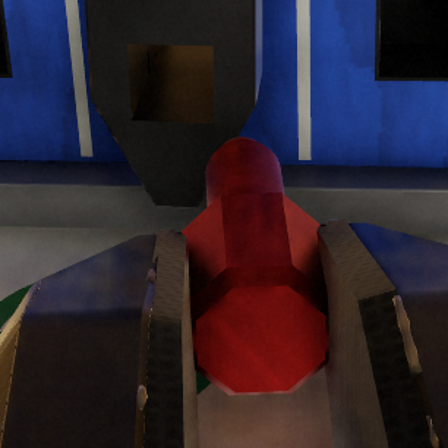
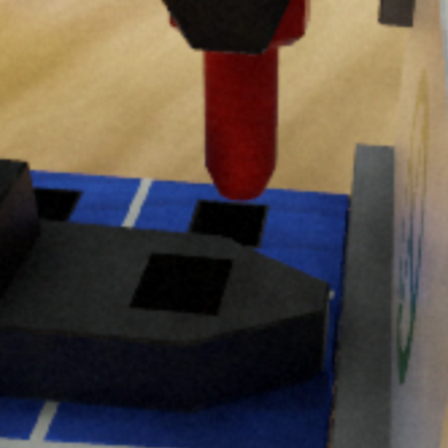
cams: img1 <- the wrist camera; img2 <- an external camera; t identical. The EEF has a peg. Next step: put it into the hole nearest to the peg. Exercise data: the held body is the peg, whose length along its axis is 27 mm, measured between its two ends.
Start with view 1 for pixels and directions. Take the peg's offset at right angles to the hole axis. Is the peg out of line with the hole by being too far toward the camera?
No

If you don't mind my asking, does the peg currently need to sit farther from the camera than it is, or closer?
closer

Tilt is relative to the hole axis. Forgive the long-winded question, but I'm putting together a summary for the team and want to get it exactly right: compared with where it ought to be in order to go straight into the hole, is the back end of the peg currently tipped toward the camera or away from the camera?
Toward

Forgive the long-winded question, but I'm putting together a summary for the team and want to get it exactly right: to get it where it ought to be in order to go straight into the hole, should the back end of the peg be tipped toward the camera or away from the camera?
Away

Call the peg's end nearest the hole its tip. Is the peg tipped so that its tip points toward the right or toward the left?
Its tip points toward the left.

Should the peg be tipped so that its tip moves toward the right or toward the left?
Its tip should move toward the right.

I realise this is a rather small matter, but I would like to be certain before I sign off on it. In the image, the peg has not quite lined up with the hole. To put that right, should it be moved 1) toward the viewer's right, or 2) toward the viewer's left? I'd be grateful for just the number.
2

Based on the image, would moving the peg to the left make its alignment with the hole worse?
No
